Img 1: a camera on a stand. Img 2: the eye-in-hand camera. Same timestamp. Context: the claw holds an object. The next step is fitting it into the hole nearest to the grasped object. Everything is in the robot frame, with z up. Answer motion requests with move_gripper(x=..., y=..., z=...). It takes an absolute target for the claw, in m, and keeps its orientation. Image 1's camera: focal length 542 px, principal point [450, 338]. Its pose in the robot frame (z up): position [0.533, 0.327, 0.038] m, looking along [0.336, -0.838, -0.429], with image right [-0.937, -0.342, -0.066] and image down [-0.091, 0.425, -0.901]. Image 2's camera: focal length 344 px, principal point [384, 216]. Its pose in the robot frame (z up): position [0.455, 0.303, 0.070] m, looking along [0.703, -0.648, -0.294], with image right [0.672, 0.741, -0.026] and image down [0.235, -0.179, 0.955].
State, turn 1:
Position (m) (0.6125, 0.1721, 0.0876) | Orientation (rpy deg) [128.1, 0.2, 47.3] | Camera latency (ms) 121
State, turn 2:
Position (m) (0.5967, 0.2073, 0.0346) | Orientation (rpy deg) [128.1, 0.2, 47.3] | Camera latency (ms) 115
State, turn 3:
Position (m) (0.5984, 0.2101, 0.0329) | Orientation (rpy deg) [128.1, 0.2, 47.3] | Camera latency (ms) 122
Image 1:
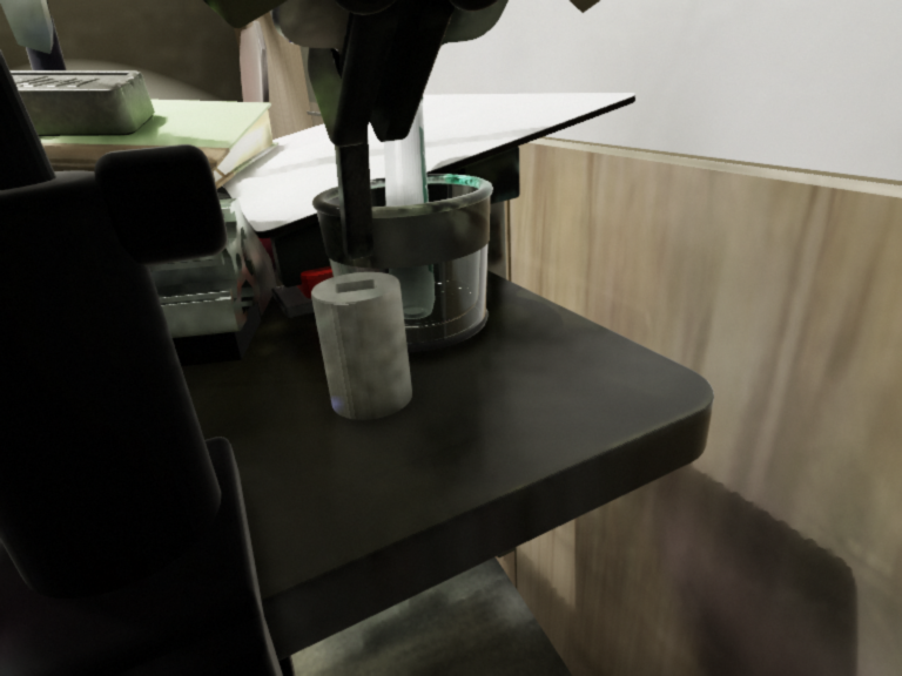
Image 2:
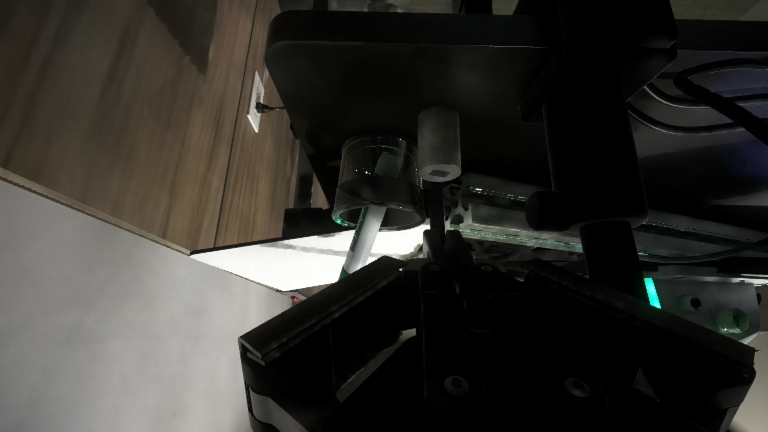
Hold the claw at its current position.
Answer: move_gripper(x=0.5984, y=0.2101, z=0.0329)
